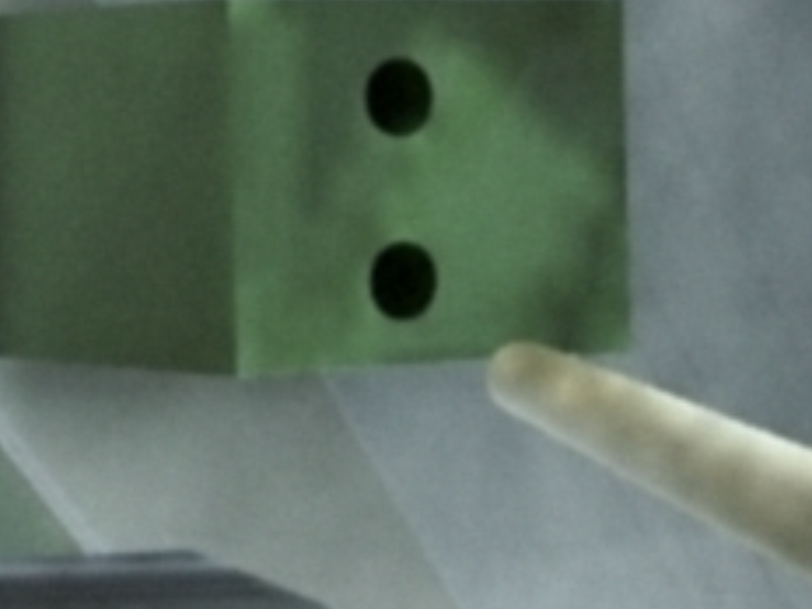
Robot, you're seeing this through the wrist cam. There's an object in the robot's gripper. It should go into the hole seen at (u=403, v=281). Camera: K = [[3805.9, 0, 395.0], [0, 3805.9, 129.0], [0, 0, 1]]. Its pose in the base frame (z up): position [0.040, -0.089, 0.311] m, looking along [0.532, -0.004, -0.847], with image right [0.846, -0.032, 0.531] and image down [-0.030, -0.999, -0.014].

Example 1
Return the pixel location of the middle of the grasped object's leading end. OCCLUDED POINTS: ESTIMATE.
(520, 376)
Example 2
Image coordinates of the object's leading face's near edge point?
(485, 373)
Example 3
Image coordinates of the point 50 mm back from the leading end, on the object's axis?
(613, 416)
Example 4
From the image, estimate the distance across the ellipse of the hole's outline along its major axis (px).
79 px
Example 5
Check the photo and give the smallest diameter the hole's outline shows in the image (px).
67 px
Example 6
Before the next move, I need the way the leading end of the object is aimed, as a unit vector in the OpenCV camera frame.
[-0.09, 0.01, 1.00]
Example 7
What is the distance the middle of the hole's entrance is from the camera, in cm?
31.5 cm
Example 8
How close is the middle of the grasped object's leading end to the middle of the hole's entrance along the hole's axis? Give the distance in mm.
13.5 mm
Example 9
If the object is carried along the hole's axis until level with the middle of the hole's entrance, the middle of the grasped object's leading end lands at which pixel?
(430, 369)
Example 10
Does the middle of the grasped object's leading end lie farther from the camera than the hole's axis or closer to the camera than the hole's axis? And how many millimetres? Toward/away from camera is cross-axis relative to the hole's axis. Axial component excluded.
Farther, 3.1 mm
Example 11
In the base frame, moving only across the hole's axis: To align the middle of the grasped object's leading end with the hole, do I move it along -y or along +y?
+y
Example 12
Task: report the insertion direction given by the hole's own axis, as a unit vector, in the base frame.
[0.00, 0.00, -1.00]
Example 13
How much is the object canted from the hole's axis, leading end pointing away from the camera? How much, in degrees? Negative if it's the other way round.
27
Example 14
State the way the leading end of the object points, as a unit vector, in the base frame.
[0.45, -0.01, -0.89]
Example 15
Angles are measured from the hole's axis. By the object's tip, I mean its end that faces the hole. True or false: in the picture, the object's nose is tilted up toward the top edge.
True
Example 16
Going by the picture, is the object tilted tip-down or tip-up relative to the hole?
tip-up
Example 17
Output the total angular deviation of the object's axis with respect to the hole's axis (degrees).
27 degrees
